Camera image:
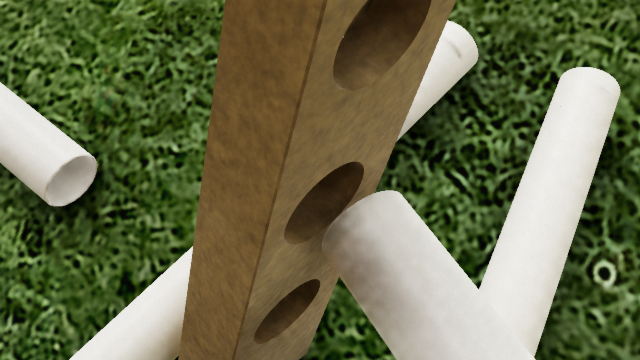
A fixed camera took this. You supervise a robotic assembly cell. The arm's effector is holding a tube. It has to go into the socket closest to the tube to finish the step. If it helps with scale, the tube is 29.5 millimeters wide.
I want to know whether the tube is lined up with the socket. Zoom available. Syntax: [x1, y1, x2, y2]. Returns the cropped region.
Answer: [220, 20, 560, 360]
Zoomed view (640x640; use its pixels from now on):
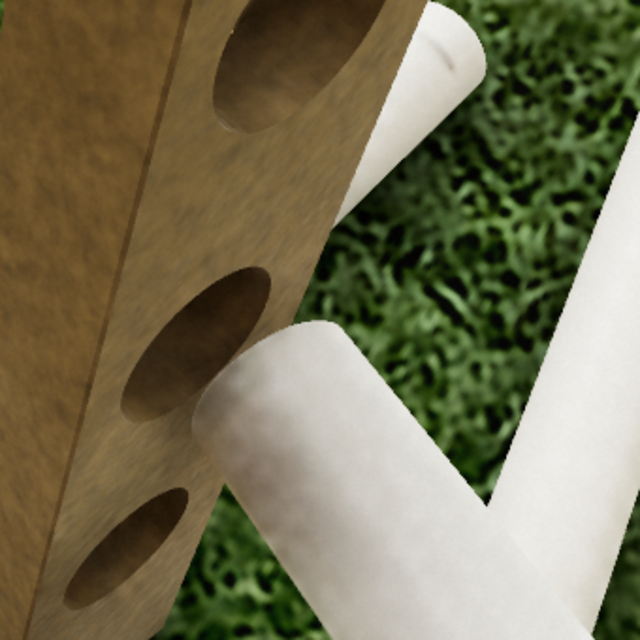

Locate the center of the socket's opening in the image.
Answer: (197, 346)

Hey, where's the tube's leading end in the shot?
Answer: (268, 384)

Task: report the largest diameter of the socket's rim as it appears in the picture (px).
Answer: 205

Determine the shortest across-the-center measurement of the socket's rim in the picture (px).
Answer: 71

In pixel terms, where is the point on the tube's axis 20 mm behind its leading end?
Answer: (339, 479)

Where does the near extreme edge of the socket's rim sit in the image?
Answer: (169, 320)

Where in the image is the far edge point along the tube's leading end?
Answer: (293, 411)

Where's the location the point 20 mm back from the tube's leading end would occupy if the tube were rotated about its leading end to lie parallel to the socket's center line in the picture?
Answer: (358, 468)

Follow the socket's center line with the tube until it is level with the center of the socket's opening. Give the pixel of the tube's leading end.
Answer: (243, 360)

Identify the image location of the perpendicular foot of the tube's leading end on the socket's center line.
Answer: (225, 372)

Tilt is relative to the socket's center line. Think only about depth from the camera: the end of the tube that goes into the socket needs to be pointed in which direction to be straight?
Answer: Toward the camera

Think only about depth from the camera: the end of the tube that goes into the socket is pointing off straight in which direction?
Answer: Away from the camera

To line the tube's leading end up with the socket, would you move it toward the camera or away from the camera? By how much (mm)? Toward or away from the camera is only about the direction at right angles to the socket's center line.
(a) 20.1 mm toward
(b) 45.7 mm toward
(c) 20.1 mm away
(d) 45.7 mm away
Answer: a

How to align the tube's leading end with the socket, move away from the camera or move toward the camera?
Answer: Toward

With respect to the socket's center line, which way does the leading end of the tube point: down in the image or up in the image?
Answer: Up

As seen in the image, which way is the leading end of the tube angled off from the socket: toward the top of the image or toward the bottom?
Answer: top
